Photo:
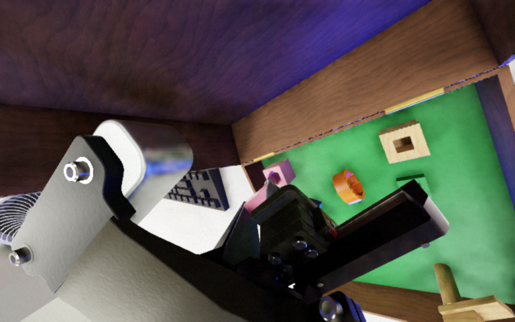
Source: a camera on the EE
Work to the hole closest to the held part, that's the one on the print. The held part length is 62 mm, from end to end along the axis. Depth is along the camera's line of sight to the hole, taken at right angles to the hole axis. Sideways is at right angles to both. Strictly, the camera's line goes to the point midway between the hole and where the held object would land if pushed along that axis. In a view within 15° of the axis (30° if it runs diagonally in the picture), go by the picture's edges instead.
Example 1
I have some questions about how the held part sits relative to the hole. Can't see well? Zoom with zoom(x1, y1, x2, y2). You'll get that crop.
zoom(210, 130, 310, 230)
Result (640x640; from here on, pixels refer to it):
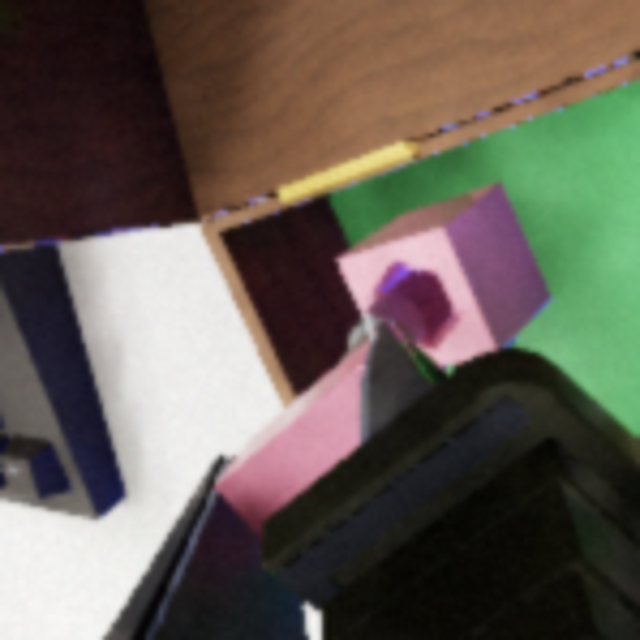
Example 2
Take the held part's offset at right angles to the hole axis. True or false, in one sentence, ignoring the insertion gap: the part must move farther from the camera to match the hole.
False, it must not move farther from the camera.
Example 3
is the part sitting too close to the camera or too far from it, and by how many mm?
too far from the camera, 4.3 mm
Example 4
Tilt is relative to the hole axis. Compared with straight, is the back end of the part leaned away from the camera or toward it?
Toward the camera
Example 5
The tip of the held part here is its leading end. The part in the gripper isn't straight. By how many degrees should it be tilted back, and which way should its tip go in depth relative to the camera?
20°, tip toward the camera
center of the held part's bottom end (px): [394, 324]
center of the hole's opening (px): [415, 305]
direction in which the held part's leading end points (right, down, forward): [0.26, -0.20, 0.95]
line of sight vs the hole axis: 38°
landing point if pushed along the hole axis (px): [401, 317]
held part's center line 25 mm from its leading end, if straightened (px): [323, 383]
